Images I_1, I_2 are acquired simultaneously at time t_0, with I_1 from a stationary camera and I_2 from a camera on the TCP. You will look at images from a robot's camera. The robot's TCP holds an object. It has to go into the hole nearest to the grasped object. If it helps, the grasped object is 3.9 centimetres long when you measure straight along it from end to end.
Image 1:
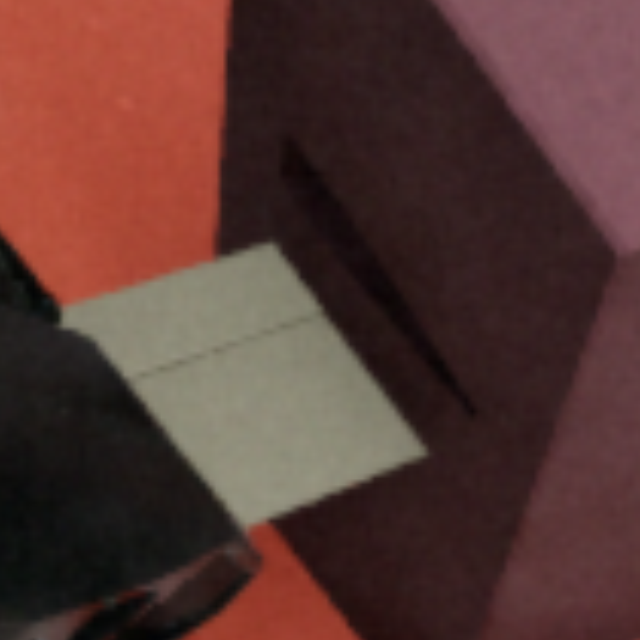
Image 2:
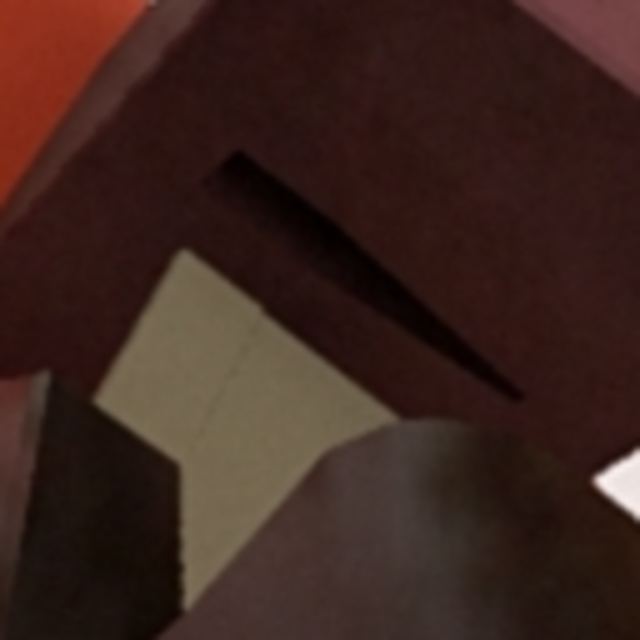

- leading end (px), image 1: (350,350)
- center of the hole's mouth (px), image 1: (380,286)
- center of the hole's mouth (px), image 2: (368,282)
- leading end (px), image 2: (301,345)
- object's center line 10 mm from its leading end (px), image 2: (239,476)
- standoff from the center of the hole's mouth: 1.5 mm
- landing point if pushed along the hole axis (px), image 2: (310,326)
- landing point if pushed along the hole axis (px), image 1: (366,344)

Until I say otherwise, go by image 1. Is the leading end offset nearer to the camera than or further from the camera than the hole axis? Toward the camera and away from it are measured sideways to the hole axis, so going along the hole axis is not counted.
further

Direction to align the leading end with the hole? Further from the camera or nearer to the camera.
nearer

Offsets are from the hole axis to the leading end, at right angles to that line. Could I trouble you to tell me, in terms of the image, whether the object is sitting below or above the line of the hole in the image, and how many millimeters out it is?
Below, 3.3 mm

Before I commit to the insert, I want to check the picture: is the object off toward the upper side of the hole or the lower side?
It's off toward the lower side in the picture.

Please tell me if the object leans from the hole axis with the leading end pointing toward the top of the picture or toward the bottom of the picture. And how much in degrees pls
1° down

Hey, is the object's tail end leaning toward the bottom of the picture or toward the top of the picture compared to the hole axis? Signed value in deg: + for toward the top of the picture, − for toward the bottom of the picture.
1

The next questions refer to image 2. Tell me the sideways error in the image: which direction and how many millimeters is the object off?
Left, 2.1 mm

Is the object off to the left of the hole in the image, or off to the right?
It's off to the left.
